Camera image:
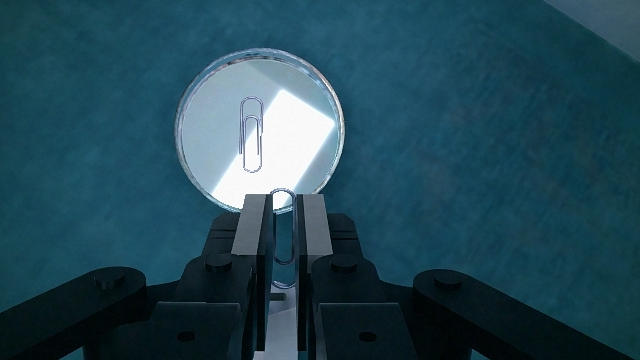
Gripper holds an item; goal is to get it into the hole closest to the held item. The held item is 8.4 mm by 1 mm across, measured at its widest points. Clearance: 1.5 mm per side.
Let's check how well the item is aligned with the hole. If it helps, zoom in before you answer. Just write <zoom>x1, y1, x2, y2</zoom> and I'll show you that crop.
<zoom>180, 170, 340, 330</zoom>
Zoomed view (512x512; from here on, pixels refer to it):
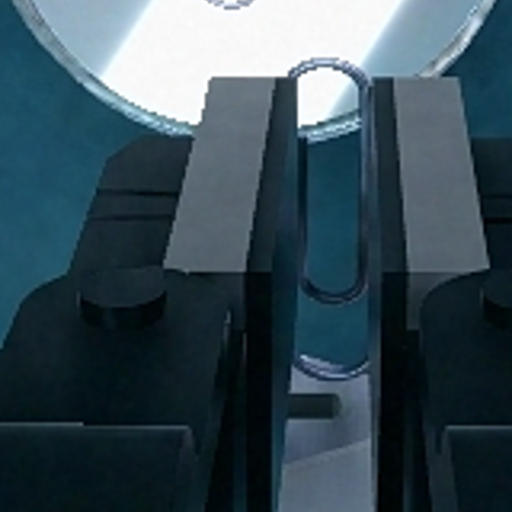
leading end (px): (331, 380)
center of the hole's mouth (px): (271, 405)
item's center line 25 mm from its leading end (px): (332, 99)
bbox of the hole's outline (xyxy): [200, 392, 341, 418]
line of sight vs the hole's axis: 60°
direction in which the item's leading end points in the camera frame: [-0.02, 0.94, 0.34]
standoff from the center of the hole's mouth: 1 mm
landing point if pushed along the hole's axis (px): (330, 394)

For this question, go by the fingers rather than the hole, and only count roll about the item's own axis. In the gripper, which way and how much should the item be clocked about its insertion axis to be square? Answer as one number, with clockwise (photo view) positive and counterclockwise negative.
-6°

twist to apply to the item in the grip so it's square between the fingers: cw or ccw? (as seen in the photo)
ccw

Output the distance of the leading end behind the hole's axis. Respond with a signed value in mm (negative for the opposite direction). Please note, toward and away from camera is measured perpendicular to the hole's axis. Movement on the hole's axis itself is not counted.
2

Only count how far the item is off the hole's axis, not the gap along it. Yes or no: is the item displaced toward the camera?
No

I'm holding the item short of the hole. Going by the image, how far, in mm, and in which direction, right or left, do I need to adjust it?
5 mm, left

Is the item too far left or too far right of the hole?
right

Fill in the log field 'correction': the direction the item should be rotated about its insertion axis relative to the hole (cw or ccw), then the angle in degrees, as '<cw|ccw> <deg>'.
ccw 7

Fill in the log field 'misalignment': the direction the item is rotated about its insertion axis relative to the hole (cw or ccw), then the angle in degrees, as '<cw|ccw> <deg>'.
cw 7
